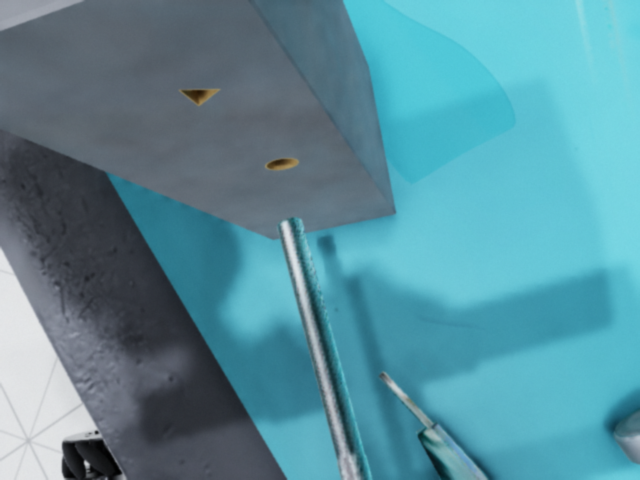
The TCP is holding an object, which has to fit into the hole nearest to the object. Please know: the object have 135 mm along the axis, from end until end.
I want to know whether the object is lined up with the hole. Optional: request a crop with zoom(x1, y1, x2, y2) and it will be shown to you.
zoom(90, 80, 390, 380)
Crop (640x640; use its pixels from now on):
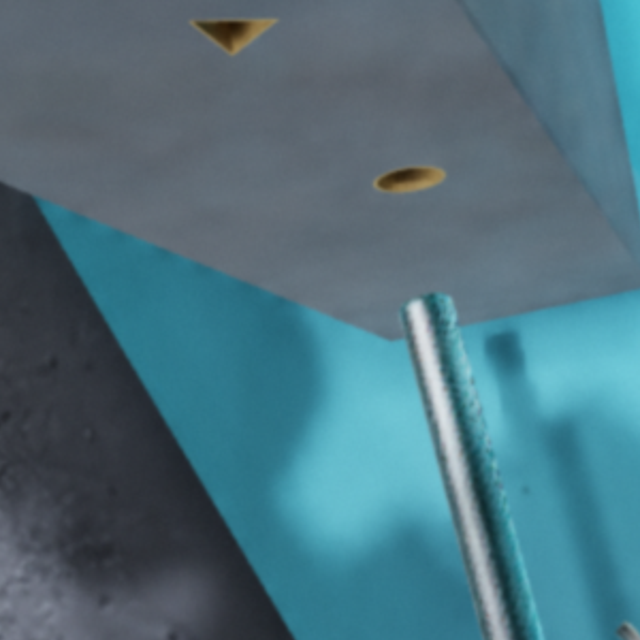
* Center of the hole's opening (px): [409, 179]
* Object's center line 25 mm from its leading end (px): [491, 559]
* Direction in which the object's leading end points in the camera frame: [-0.26, -0.94, 0.21]
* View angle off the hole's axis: 70.3°
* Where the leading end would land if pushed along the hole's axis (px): [408, 192]
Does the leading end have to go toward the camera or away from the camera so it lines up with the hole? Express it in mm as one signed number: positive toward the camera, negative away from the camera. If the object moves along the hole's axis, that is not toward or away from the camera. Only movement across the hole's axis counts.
3
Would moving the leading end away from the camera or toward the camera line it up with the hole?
Toward
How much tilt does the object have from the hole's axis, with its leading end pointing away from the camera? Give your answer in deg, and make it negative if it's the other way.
1.3
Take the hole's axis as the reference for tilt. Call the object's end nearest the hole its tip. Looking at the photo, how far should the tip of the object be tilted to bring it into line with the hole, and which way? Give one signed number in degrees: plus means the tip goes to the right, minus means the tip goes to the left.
6.2°
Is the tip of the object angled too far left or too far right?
Too far left
